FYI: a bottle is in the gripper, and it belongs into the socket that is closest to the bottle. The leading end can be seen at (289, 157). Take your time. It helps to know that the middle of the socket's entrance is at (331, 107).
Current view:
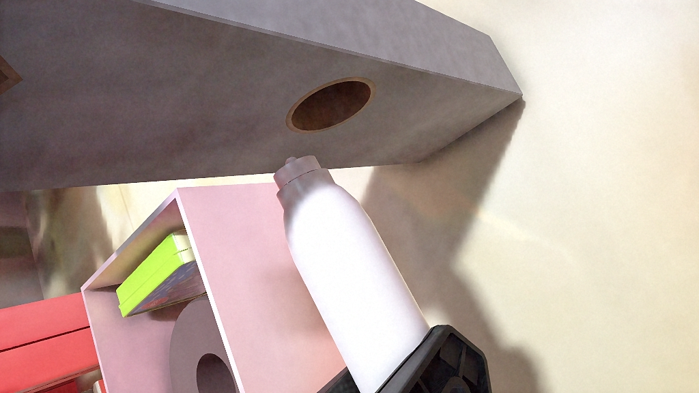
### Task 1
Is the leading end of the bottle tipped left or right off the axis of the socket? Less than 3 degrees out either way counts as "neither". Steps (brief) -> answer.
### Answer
Leading end at (289, 157)
50 mm back along its center line: (377, 325)
If it were straight, that would be at (359, 336)
The difference has a component of 19.8 px right
At about 4.02 px/mm, that's 19.8 / 4.02 = 4.9 mm
Its back end leans asin(4.9 / 50) = 6° that way, so its leading end points left
Answer: Left
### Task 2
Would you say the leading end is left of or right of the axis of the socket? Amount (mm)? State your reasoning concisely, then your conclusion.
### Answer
Leading end at (289, 157), socket at (331, 107)
Gap along the axis ≈ 7.9 mm
Pushed straight in, it lands at (279, 132)
Its miss has a component of 58.0 px left
Scale that way ≈ 3.63 px/mm
Offset = 58.0 / 3.63 = 16.0 mm
Answer: Left, 16.0 mm
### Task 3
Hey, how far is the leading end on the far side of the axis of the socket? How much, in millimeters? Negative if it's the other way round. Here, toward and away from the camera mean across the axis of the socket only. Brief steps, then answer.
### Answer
Leading end at (289, 157), socket at (331, 107)
Gap along the axis ≈ 7.9 mm
Pushed straight in, it lands at (279, 132)
Its miss has a component of 3.5 px away from the camera
Scale that way ≈ 1.61 px/mm
Offset = 3.5 / 1.61 = 2.2 mm
Answer: +2.2
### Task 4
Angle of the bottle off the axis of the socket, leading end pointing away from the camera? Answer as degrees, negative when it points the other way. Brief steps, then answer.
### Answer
If it were straight, the bottle would be seen about 68° from end-on
It's seen about 72° from end-on
Its back end leans 72 - 68 = 4° away from the camera, so its leading end points toward the camera
Answer: -4
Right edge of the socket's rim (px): (370, 91)
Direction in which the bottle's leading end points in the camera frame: [-0.47, -0.87, 0.15]
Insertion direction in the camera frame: [-0.38, -0.90, 0.23]
